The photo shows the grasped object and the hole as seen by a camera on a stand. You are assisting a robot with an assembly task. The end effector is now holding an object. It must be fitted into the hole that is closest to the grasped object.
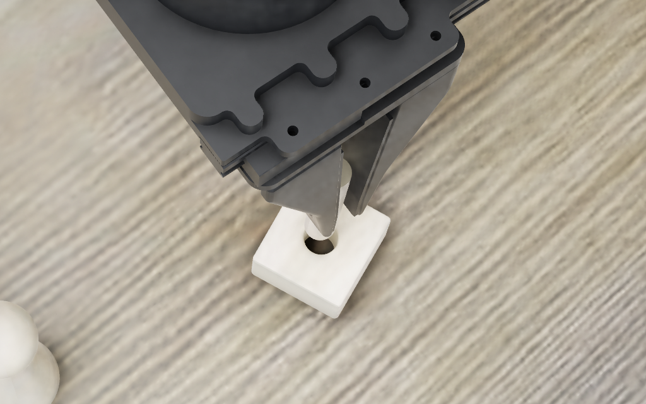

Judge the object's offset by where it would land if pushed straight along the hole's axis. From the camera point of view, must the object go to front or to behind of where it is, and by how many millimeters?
To front, 2 mm
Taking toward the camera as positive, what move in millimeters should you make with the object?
2 mm
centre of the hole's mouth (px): (321, 237)
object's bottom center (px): (319, 225)
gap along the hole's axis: 3 mm
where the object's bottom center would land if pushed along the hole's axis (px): (319, 228)
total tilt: 1 deg
